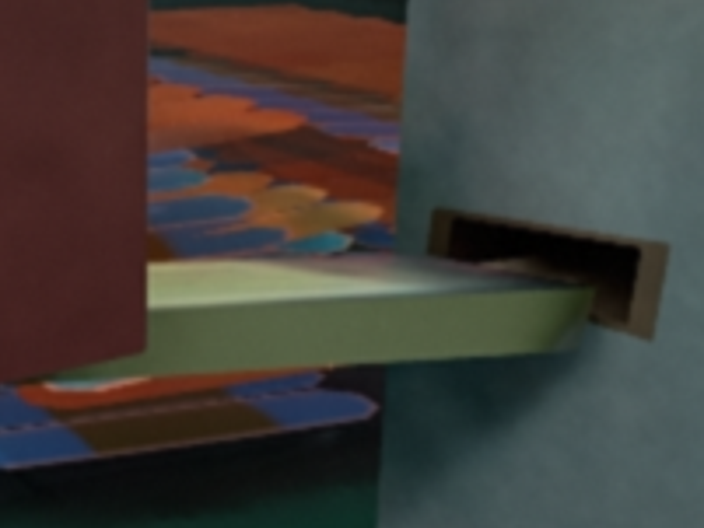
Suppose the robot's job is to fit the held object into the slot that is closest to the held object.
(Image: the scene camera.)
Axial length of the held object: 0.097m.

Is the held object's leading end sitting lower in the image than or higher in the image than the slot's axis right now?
Lower
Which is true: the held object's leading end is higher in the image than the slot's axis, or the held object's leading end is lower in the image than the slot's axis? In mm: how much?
Lower, 2.0 mm
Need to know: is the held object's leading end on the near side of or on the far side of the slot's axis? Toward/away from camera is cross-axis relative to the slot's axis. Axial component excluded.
Far side
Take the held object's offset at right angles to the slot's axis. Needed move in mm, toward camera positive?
2.3 mm
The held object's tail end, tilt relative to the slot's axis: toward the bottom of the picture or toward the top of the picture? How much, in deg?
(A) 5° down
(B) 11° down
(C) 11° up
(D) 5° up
D
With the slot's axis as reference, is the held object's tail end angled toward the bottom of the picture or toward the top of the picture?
Up
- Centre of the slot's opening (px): (535, 259)
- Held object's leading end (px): (501, 293)
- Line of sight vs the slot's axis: 48°
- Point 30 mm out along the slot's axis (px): (183, 314)
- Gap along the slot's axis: 1.5 mm
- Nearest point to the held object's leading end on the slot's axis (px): (519, 262)
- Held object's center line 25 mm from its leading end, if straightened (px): (215, 340)
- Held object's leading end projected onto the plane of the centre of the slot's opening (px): (517, 290)
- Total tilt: 6°
